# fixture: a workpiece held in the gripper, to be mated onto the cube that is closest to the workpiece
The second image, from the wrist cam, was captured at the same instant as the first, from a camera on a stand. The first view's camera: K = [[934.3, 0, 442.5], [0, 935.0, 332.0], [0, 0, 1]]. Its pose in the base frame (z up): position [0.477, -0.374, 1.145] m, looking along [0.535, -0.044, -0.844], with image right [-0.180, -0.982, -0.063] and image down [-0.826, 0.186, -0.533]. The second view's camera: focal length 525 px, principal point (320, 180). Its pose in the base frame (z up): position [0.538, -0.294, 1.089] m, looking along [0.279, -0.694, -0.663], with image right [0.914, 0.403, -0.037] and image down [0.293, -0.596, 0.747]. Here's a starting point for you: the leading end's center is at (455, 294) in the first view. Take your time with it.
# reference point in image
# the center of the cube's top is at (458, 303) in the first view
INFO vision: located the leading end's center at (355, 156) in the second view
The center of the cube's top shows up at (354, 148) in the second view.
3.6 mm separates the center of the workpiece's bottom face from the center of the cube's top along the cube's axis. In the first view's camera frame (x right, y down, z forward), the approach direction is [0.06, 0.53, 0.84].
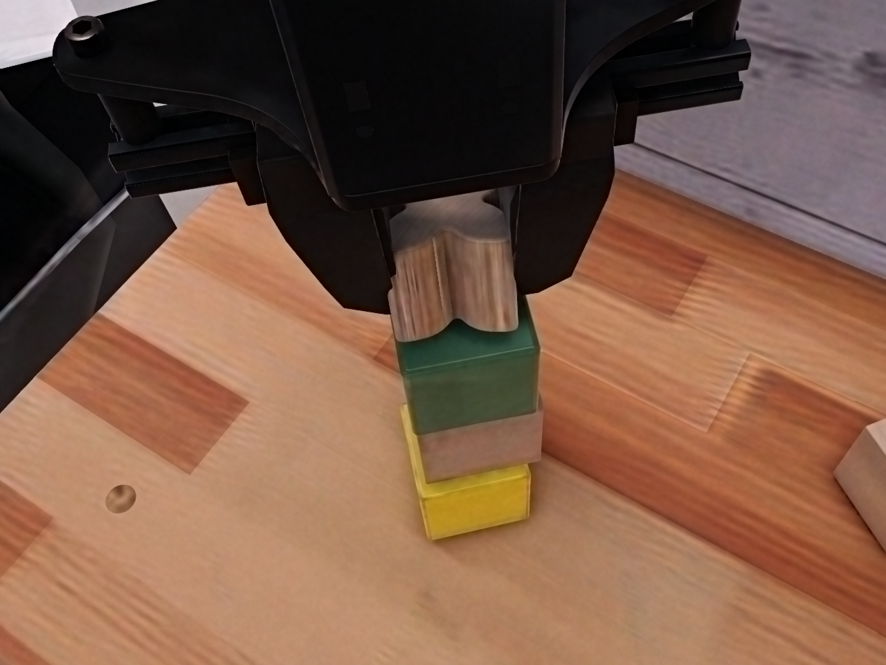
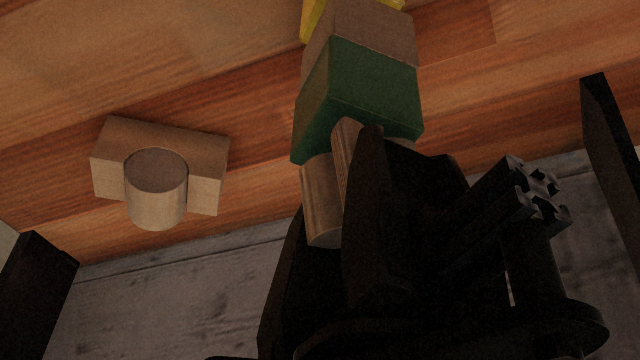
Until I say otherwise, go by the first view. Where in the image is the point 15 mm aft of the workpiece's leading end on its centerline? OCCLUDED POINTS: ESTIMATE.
(448, 239)
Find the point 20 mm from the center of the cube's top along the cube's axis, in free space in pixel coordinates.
(452, 244)
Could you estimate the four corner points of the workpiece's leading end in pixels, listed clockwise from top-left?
(394, 259), (509, 247), (521, 331), (396, 344)
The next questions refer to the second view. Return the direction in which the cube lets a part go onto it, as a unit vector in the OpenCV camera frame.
[0.04, -0.75, 0.66]
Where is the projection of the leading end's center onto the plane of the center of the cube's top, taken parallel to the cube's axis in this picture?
(355, 146)
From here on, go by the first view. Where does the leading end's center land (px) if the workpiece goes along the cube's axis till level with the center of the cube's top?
(455, 303)
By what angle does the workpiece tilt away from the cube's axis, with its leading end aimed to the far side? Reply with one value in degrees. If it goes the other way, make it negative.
-9.8
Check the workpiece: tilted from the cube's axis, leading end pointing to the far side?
no
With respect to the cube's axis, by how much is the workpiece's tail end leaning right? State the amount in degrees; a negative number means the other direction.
-1.2
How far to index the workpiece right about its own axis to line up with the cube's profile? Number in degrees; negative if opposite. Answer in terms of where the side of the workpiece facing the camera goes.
6.8
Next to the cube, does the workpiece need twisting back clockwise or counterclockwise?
counterclockwise
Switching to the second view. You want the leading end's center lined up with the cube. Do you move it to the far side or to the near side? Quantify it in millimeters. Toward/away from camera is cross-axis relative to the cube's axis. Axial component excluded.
far side, 0.4 mm
